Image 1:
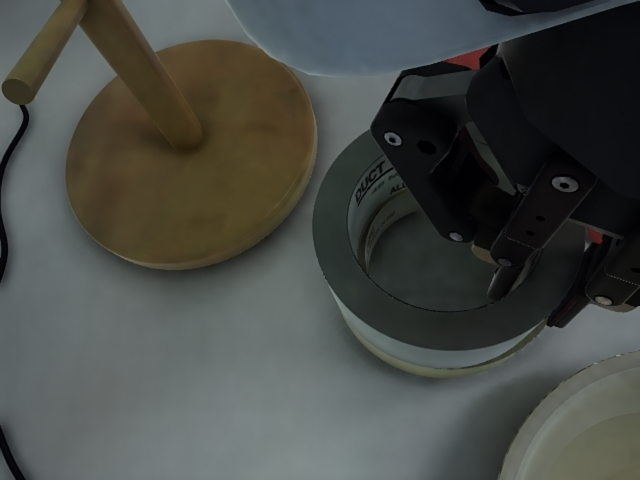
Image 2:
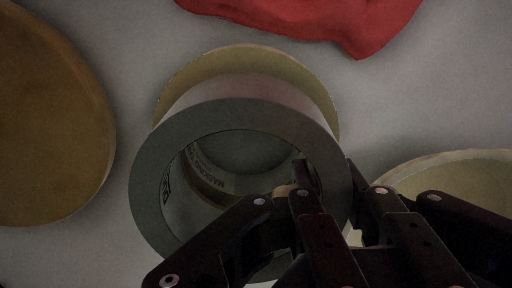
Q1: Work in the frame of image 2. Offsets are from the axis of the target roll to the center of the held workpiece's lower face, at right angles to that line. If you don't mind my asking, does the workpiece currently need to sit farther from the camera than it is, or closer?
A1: closer
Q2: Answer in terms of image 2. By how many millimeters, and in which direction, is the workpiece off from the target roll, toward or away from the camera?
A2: 6.7 mm away from the camera
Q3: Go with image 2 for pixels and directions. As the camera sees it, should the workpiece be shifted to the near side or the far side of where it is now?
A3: the near side
